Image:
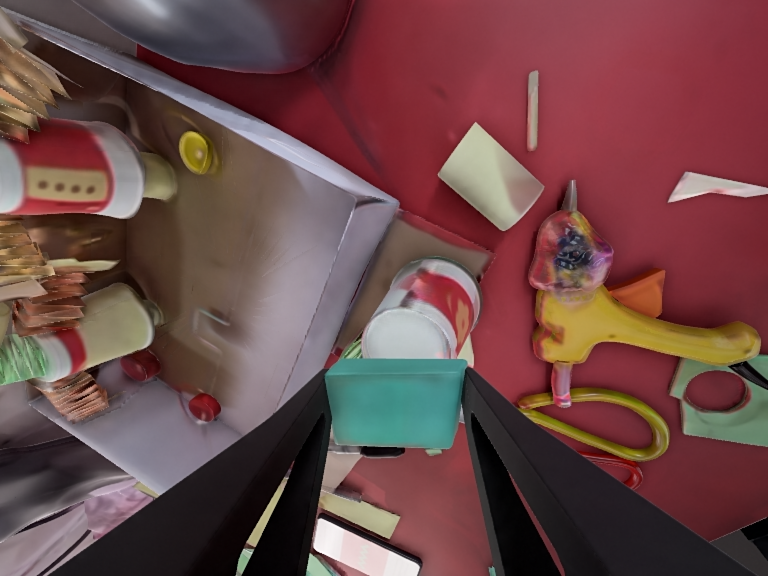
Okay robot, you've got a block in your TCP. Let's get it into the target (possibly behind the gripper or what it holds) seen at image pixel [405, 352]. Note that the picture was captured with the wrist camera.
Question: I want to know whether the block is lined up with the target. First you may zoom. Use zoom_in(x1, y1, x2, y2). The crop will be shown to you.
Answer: zoom_in(230, 180, 560, 510)
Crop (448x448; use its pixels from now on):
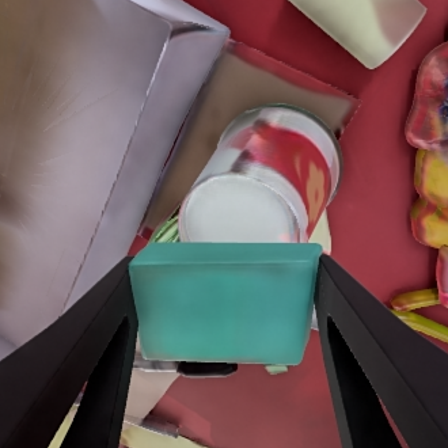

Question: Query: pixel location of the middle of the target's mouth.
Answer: (238, 234)

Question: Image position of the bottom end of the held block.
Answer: (232, 294)

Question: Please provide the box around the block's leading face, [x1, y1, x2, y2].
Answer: [143, 239, 323, 340]

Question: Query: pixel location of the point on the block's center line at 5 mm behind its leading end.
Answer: (232, 309)

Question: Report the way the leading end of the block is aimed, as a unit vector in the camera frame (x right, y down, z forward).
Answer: [0.04, -0.49, 0.87]

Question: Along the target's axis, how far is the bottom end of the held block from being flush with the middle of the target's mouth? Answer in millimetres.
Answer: 47 mm

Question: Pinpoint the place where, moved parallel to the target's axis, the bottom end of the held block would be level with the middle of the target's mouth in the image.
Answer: (259, 212)

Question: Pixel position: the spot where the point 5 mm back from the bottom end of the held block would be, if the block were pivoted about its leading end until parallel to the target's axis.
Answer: (228, 306)

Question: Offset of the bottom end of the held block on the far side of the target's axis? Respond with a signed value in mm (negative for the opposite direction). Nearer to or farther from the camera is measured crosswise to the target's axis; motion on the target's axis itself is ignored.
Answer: -13

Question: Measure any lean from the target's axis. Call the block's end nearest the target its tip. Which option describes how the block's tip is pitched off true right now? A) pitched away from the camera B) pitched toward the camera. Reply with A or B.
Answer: B

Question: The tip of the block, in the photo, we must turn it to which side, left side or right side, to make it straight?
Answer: right

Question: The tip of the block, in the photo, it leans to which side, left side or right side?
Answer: left

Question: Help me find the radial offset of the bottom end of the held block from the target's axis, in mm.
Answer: 14 mm
